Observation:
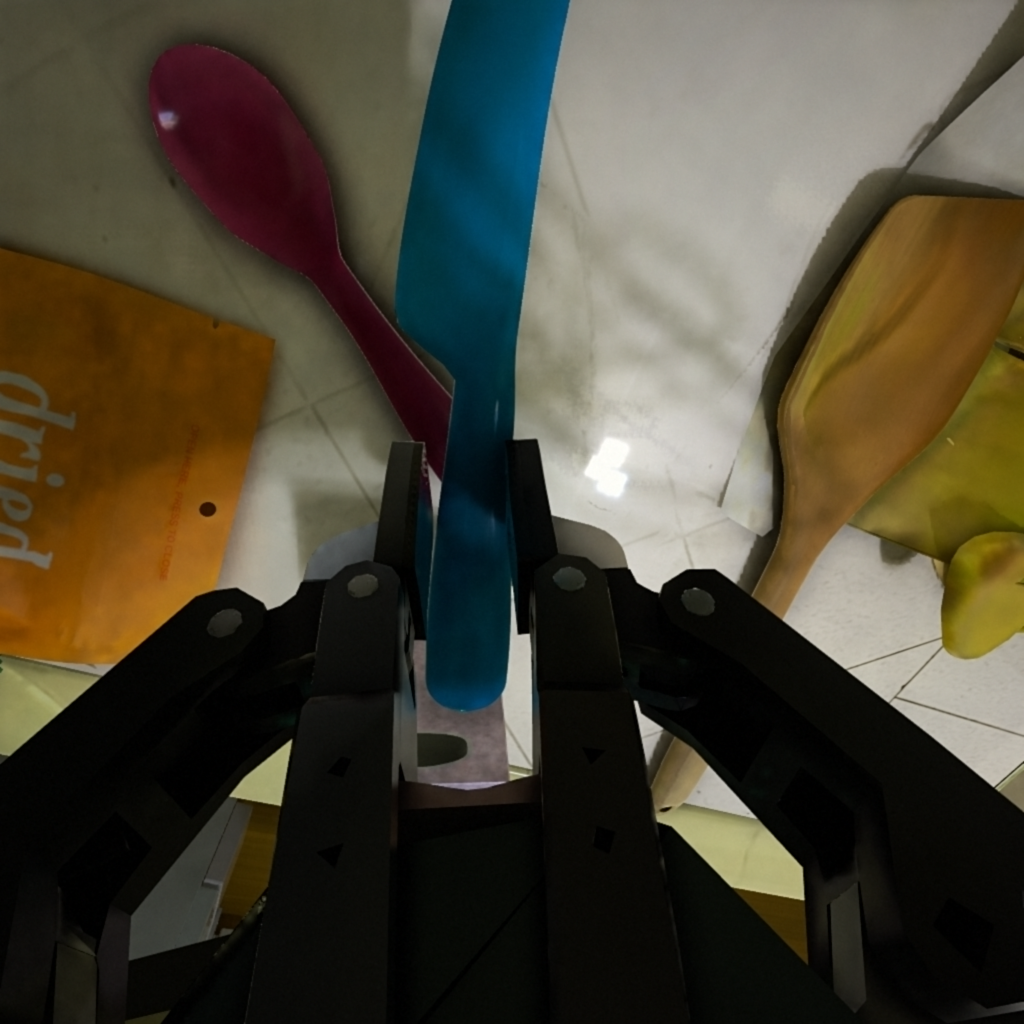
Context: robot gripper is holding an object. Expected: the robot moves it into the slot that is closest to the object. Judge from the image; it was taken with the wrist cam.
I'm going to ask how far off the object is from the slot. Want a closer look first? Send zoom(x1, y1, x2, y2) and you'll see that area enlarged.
zoom(290, 410, 700, 820)
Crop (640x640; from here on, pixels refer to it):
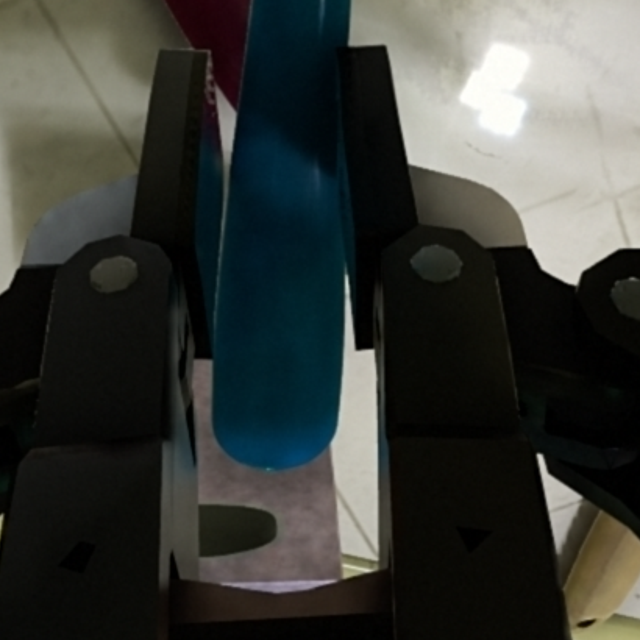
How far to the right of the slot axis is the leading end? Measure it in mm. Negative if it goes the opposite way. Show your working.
Leading end at (274, 463), slot at (204, 530)
Gap along the axis ≈ 12.7 mm
Pushed straight in, it lands at (272, 510)
Its miss has a component of 67.2 px to the right
Scale that way ≈ 5.32 px/mm
Offset = 67.2 / 5.32 = 12.6 mm
=> 12.6
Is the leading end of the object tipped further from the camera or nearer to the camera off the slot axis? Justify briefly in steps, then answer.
Leading end at (274, 463)
50 mm back along its center line: (285, 246)
If it were straight, that would be at (284, 237)
The difference has a component of 8.8 px nearer to the camera
At about 3.56 px/mm, that's 8.8 / 3.56 = 2.5 mm
Its back end leans asin(2.5 / 50) = 3° that way, so its leading end points further from the camera
=> further
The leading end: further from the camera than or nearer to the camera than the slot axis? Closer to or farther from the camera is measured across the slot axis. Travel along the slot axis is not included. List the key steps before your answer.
Leading end at (274, 463), slot at (204, 530)
Gap along the axis ≈ 12.7 mm
Pushed straight in, it lands at (272, 510)
Its miss has a component of 18.0 px further from the camera
Scale that way ≈ 4.38 px/mm
Offset = 18.0 / 4.38 = 4.1 mm
=> further
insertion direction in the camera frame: [-0.07, 0.88, 0.48]
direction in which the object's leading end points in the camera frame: [-0.08, 0.85, 0.52]
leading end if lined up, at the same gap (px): (204, 481)
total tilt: 3°
